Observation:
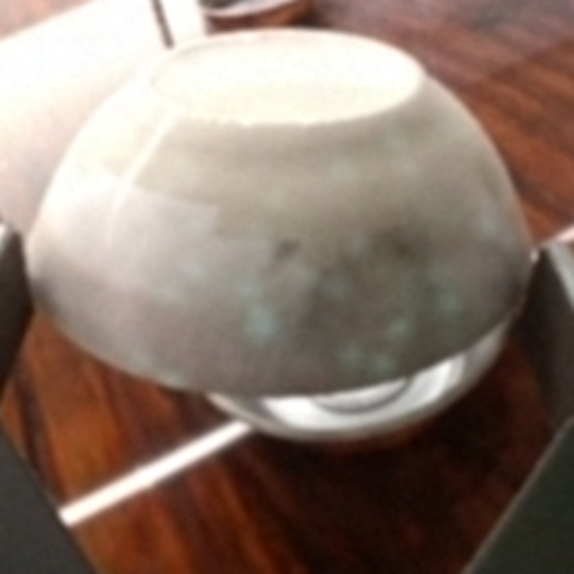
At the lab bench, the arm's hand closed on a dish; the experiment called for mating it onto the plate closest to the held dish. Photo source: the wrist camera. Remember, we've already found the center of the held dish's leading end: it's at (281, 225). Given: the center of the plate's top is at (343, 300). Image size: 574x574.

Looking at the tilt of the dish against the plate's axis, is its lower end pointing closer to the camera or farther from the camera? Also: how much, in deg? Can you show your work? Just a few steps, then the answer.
If it were straight, the dish would be seen about 53° from end-on
It's seen about 59° from end-on
Its rear end leans 59 - 53 = 6° farther from the camera, so its lower end points closer to the camera
=> 6 degrees closer
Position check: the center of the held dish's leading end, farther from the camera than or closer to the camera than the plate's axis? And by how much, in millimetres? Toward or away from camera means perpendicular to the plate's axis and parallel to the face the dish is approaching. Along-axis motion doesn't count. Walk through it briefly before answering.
Lower end at (281, 225), plate at (343, 300)
Gap along the axis ≈ 29.3 mm
Pushed straight on, it lands at (307, 327)
Its miss has a component of 18.7 px closer to the camera
Scale that way ≈ 3.12 px/mm
Offset = 18.7 / 3.12 = 6.0 mm
=> 6.0 mm closer
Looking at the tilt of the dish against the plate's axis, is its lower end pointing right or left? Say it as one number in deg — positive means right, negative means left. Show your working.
Lower end at (281, 225)
30 mm back along its center line: (282, 81)
If it were straight, that would be at (248, 93)
The difference has a component of 35.5 px right
At about 5.64 px/mm, that's 35.5 / 5.64 = 6.3 mm
Its rear end leans asin(6.3 / 30) = 12° that way, so its lower end points left
=> -12
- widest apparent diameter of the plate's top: 334 px
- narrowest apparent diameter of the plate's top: 236 px
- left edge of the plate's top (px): (179, 336)
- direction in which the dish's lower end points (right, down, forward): [0.01, 0.85, 0.52]
